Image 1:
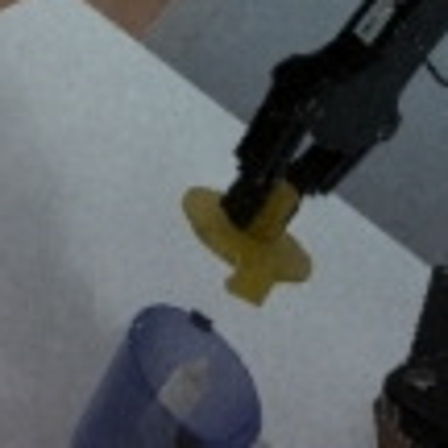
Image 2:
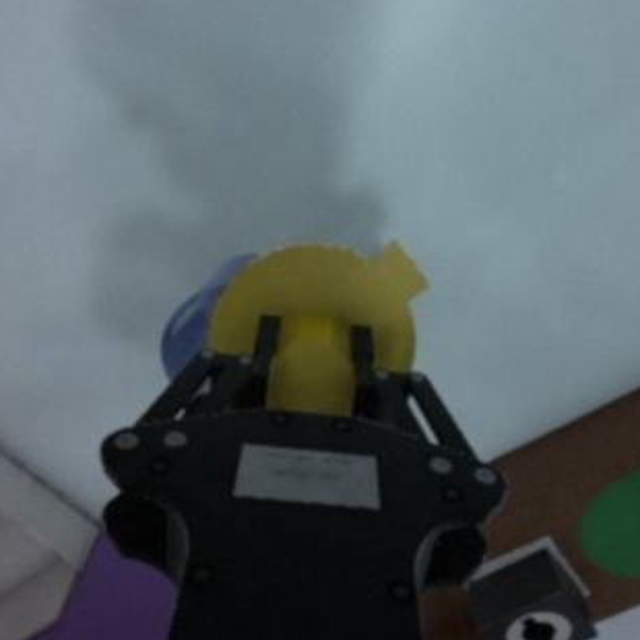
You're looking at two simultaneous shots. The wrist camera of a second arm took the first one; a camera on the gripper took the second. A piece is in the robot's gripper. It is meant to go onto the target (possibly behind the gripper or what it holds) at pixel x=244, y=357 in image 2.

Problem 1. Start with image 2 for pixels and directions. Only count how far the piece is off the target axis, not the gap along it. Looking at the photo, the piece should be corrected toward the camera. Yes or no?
No
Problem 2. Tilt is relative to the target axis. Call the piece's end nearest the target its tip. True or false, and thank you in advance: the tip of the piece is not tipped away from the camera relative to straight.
False
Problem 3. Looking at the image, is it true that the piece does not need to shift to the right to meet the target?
Yes
